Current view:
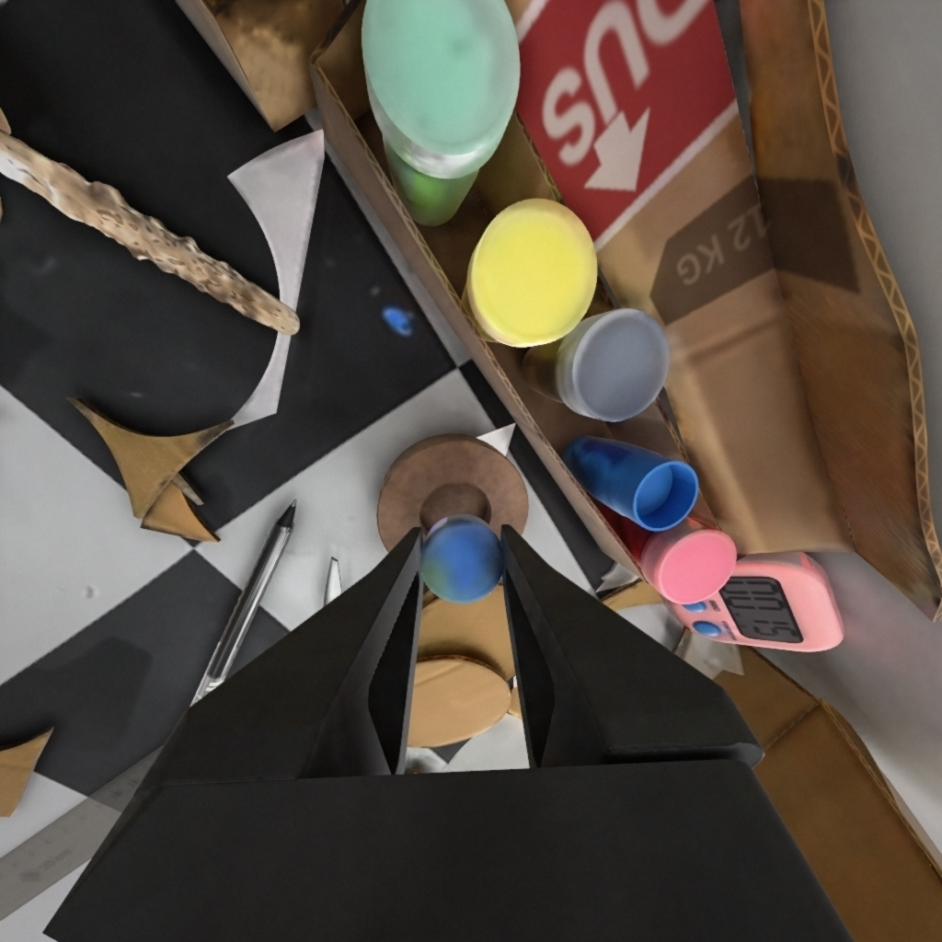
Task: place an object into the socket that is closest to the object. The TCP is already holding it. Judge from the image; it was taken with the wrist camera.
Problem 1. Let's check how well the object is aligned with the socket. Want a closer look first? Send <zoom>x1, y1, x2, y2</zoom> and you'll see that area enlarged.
<zoom>390, 450, 550, 610</zoom>
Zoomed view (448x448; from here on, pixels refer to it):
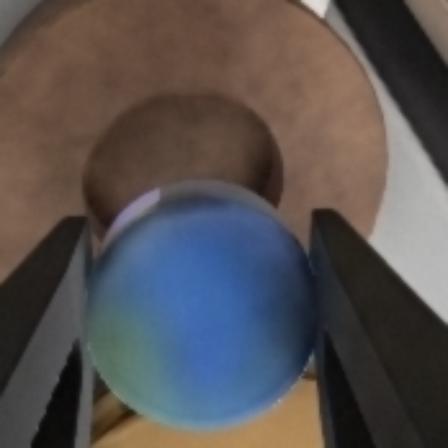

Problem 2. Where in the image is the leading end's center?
(200, 286)

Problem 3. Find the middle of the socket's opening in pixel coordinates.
(184, 185)

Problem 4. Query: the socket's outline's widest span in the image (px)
205

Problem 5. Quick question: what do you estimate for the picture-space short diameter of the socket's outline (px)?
183

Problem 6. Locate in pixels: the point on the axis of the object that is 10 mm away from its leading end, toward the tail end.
(203, 310)

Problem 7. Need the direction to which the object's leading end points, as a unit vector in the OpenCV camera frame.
[-0.06, -0.05, 1.00]

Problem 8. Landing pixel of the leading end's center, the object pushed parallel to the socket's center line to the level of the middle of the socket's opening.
(184, 236)

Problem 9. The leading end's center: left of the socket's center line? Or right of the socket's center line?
left

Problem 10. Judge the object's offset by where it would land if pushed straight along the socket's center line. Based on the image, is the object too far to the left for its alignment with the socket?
Yes

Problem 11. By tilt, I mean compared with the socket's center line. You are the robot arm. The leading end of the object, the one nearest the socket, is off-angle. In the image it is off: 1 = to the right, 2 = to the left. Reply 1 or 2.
1

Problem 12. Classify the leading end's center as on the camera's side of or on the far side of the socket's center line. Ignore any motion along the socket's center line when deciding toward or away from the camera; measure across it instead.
far side

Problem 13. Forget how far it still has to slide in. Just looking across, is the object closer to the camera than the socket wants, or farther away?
farther away

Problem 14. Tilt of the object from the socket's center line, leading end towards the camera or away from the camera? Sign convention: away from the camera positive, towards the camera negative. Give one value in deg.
16

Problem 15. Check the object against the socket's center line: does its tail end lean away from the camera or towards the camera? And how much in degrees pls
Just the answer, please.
16° towards

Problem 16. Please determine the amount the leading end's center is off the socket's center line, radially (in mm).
8
